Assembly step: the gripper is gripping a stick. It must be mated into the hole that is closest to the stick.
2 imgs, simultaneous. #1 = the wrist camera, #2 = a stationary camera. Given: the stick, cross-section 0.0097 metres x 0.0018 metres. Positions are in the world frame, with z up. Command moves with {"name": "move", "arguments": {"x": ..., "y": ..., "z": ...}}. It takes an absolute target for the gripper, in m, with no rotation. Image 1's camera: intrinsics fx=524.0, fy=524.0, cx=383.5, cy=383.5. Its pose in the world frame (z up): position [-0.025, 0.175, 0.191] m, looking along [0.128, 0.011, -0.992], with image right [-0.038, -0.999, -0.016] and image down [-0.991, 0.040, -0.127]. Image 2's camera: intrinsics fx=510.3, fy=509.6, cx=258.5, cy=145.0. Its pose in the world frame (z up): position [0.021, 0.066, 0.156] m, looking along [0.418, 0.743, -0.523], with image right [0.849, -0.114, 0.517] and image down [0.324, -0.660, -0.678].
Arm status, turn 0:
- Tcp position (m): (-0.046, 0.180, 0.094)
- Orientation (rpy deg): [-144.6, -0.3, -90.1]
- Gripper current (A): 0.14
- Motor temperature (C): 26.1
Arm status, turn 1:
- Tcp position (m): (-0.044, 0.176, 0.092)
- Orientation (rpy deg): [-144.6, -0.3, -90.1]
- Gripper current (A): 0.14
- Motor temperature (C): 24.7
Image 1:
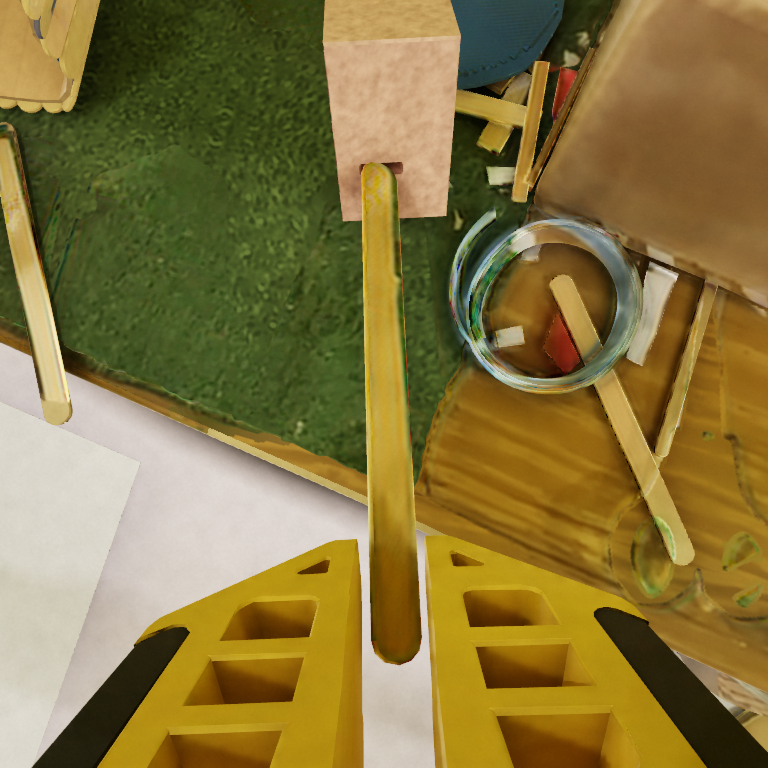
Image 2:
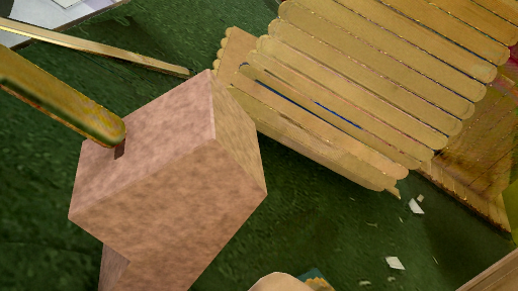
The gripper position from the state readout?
(-0.044, 0.176, 0.092)
